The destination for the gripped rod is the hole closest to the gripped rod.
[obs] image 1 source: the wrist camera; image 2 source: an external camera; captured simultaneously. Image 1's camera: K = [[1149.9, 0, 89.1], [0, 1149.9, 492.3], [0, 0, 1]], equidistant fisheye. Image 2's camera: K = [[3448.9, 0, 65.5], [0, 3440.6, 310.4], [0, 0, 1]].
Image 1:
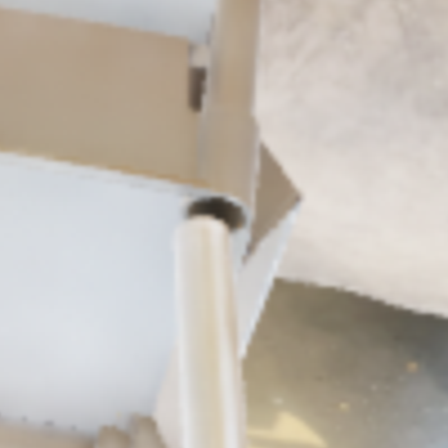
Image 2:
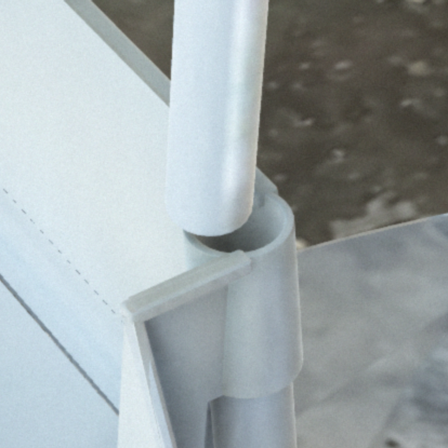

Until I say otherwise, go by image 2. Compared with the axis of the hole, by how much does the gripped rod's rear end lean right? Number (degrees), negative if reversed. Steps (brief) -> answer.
Leading end at (208, 204)
30 mm back along its center line: (217, 74)
If it were straight, that would be at (196, 60)
The difference has a component of 19.4 px right
At about 6.4 px/mm, that's 19.4 / 6.4 = 3.0 mm
Its rear end leans asin(3.0 / 30) = 6° that way, so its leading end points left
Answer: +6

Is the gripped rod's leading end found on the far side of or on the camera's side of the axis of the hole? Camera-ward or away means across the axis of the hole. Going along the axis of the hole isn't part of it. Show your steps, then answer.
Image 2: leading end at (208, 204), hole at (238, 221)
Image 1: leading end at (201, 234), hole at (216, 216)
Let g be the gap along the axis, d the offset away from image 2's camera, and s the offset to the right in image 2
s ≈ -4.6 mm
In image 2 it looks 3.1 mm out along the axis: 0.75 g + 0.66 d = 3.1
In image 1 it looks 4.9 mm out along the axis: 0.76 g - 0.37 d - 0.53 s = 4.9
Solving: g = 3.6 mm, d = 0.7 mm
Answer: Far side

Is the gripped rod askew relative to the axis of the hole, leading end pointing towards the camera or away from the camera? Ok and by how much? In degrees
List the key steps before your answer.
Leading end at (208, 204)
30 mm back along its center line: (217, 74)
If it were straight, that would be at (196, 60)
The difference has a component of 13.3 px towards the camera
At about 3.98 px/mm, that's 13.3 / 3.98 = 3.3 mm
Its rear end leans asin(3.3 / 30) = 6° that way, so its leading end points away from the camera
Answer: Away, 6°
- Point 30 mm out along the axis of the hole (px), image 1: (204, 313)
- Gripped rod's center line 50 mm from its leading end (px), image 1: (212, 403)
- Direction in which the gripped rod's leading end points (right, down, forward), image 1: [0.00, -0.89, 0.46]
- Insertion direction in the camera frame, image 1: [0.15, -0.89, 0.44]
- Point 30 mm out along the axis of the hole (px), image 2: (227, 78)
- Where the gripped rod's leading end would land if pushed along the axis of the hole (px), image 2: (210, 221)
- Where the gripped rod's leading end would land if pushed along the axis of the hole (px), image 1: (203, 223)

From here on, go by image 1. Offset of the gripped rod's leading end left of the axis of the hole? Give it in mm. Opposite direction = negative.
+3.1

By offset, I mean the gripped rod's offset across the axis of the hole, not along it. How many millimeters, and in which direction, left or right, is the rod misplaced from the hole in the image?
3.1 mm, left

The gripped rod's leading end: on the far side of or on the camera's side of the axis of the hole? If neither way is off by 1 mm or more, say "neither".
Far side

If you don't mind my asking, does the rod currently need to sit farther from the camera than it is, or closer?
closer
